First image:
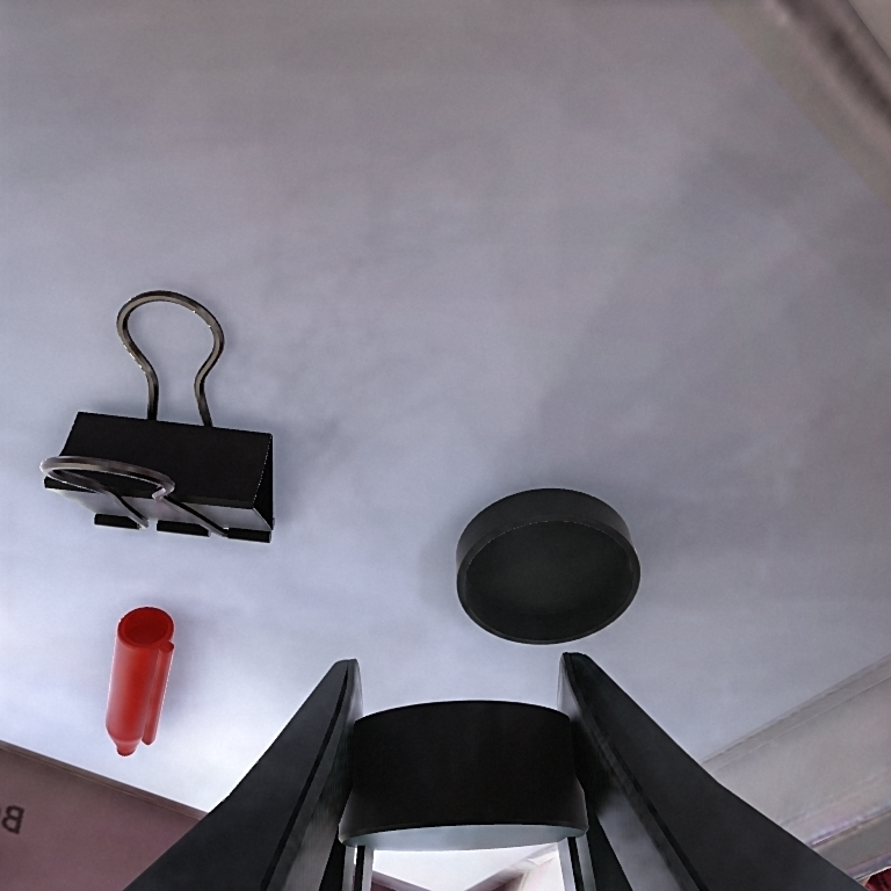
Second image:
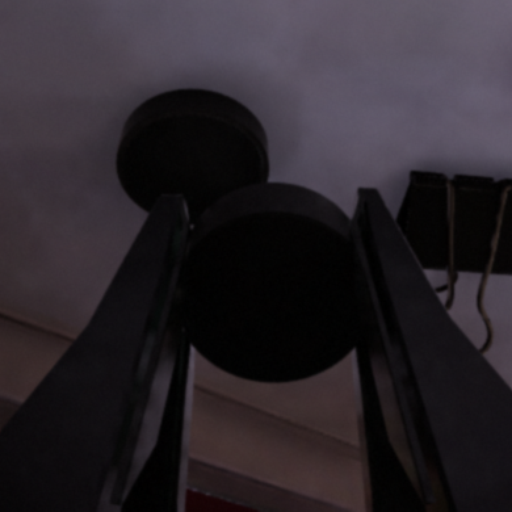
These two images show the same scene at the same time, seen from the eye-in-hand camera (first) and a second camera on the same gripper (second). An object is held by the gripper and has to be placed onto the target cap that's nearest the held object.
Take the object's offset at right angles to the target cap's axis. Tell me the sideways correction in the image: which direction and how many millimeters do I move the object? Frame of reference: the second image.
Left, 15 mm
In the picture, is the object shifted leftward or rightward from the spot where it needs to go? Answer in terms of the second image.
It's shifted rightward.
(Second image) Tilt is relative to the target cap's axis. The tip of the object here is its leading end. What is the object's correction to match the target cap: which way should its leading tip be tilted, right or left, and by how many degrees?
Left, 3 degrees
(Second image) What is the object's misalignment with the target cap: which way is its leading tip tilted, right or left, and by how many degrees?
Right, 3 degrees
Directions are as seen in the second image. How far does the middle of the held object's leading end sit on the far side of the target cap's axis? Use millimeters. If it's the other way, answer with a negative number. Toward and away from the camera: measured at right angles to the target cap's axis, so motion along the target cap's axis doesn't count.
-1
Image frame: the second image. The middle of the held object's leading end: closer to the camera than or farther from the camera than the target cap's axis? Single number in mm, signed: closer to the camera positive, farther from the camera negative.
1
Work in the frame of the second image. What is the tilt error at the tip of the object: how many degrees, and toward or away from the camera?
20° away from the camera
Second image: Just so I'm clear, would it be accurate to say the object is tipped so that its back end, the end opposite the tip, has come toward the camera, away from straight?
Yes
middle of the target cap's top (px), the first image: (548, 586)
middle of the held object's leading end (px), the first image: (459, 730)
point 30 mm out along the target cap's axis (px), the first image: (576, 753)
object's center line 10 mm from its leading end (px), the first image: (462, 812)
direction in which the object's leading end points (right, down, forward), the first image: [-0.03, -0.81, 0.59]
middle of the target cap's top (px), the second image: (192, 172)
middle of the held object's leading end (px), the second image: (273, 264)
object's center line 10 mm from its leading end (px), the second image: (273, 293)
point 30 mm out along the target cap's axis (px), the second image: (184, 285)
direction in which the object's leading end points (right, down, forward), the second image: [0.02, -0.38, 0.92]
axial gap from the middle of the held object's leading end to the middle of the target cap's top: 26 mm
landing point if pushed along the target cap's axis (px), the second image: (268, 167)
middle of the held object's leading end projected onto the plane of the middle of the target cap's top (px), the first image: (457, 588)
